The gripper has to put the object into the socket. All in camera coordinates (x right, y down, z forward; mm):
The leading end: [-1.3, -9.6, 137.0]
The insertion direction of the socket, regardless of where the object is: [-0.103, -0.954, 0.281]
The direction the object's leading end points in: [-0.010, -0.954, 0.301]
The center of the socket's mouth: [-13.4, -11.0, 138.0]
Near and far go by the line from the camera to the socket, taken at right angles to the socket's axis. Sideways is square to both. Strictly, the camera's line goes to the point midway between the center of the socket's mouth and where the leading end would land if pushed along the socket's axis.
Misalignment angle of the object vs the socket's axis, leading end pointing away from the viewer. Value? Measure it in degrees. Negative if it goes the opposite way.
1.0

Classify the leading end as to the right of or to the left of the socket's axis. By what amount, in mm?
right, 11.8 mm

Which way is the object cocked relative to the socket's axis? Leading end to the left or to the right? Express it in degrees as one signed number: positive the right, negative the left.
5.4

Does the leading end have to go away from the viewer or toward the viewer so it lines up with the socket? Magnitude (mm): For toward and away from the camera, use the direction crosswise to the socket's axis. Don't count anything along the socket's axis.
away, 0.7 mm
